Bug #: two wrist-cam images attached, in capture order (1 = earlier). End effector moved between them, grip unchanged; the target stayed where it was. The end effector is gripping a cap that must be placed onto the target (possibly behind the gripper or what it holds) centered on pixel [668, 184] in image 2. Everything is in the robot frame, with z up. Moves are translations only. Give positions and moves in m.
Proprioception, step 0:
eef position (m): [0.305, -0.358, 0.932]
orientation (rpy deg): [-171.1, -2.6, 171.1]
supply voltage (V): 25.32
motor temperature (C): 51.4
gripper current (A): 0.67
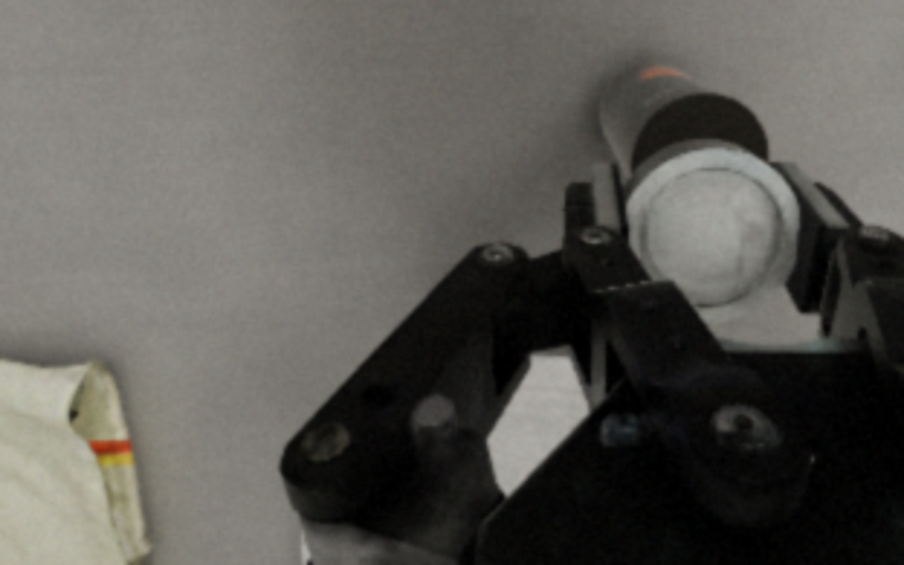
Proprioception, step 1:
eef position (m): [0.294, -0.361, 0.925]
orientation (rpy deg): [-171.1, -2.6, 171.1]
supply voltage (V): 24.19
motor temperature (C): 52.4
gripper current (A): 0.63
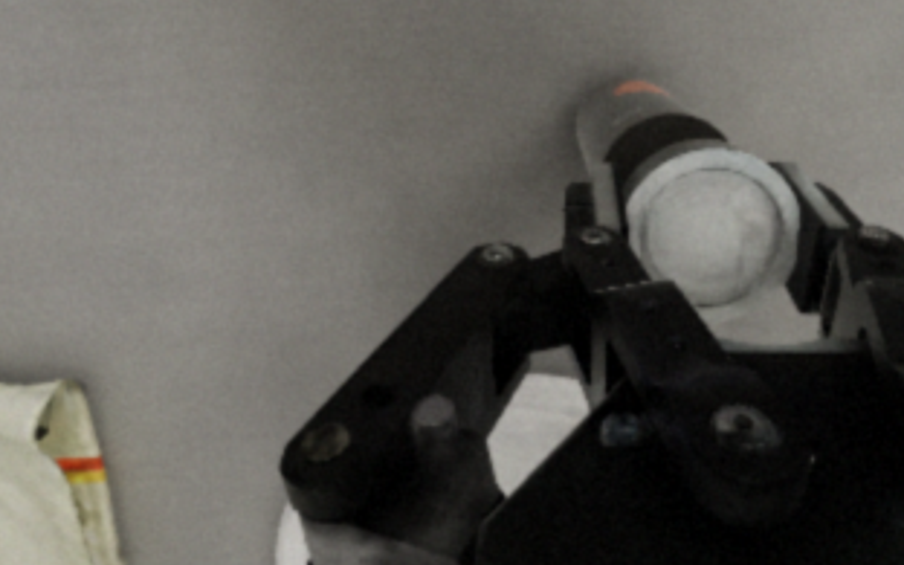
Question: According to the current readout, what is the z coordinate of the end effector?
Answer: 0.925 m
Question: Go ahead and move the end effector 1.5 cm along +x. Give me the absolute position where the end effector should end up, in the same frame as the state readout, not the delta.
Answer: [0.309, -0.361, 0.925]
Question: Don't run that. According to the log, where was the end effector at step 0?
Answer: [0.305, -0.358, 0.932]
